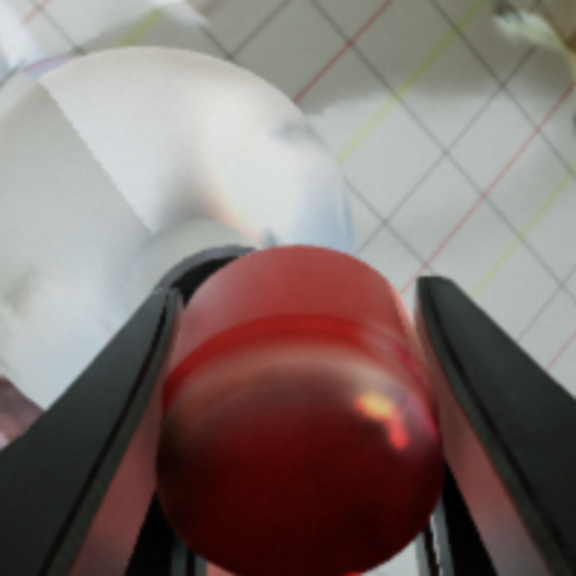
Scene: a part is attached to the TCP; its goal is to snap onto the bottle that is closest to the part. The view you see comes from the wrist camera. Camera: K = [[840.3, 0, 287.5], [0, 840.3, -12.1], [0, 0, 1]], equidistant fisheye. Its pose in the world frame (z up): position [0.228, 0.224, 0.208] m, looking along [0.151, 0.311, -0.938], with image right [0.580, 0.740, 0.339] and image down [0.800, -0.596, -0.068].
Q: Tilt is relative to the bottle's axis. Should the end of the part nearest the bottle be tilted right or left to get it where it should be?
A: left

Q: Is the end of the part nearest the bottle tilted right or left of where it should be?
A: right

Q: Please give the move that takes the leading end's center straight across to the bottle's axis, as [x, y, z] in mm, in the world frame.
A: [-3.9, -4.3, 0.0]

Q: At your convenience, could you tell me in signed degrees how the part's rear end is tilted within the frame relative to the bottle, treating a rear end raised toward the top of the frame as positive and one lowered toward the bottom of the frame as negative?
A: -5.0°

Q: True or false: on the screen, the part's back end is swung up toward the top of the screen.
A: False

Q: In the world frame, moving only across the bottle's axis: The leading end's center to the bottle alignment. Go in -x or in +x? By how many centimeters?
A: 0.39 cm -x

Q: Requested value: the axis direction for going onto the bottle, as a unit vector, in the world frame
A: [0.00, 0.00, -1.00]

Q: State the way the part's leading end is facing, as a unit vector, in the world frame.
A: [0.14, 0.32, -0.94]
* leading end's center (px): [296, 350]
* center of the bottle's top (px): [228, 329]
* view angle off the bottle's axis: 24.5°
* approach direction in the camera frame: [-0.34, 0.07, 0.94]
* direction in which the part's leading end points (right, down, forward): [0.00, -0.02, 1.00]
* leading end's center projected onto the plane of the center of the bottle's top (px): [272, 328]
